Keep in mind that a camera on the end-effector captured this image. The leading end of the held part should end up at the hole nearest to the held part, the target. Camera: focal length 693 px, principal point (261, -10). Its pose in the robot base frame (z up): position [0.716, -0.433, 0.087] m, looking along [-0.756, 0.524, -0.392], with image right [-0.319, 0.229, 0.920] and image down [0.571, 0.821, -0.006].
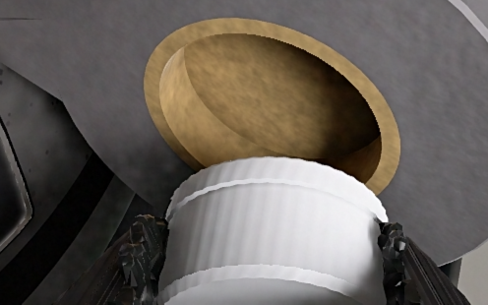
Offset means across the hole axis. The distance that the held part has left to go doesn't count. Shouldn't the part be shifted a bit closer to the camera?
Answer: Yes

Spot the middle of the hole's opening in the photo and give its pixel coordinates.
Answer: (265, 125)

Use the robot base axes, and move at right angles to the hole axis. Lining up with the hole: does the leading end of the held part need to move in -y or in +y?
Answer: -y

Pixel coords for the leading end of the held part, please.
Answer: (277, 220)

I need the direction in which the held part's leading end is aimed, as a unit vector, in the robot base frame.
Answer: [-0.96, -0.13, -0.23]

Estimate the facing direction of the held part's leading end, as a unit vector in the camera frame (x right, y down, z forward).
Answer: [0.07, -0.66, 0.75]

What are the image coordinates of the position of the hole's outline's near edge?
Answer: (294, 45)

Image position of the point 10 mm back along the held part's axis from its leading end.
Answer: (273, 289)

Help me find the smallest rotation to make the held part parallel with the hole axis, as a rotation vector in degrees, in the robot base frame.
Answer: [0, 13, -8]

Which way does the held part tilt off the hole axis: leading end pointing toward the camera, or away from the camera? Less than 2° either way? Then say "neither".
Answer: neither

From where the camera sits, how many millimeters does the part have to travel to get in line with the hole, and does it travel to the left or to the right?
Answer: 6.6 mm, to the left

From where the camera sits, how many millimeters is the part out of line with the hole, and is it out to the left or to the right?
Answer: 6.6 mm, to the right

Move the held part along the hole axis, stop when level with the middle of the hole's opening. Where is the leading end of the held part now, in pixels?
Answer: (295, 170)

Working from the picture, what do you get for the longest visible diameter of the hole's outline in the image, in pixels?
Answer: 235 px

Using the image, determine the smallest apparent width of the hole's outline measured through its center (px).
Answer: 152 px

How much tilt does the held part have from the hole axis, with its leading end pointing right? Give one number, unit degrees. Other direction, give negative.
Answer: -15.3

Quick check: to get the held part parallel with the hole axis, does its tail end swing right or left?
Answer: Left
